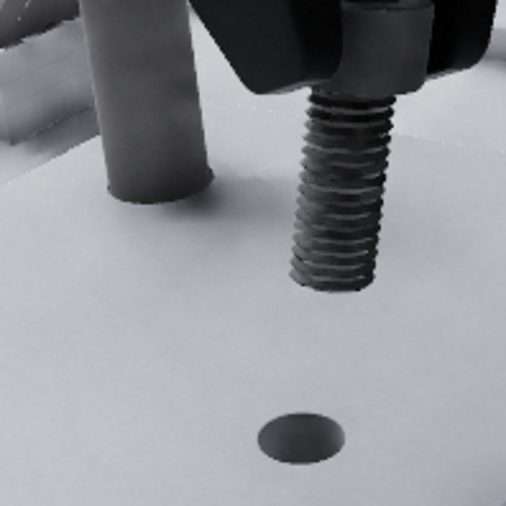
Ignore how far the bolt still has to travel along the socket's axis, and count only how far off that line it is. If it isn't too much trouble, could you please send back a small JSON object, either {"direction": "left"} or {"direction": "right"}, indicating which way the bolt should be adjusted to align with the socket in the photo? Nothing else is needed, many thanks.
{"direction": "left"}

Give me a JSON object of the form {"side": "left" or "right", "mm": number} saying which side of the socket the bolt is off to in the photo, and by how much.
{"side": "right", "mm": 4.6}

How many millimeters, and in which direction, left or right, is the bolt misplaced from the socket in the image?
4.6 mm, right

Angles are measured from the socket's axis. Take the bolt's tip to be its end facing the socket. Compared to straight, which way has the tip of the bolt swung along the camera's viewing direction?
Toward the camera

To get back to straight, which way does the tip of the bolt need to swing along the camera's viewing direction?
Away from the camera

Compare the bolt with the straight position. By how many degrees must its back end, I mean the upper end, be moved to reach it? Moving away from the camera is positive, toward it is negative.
-7°

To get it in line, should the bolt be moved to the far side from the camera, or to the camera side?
To the far side from the camera, 1.0 mm.

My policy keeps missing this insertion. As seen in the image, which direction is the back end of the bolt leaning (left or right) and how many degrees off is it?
Right, 11 degrees
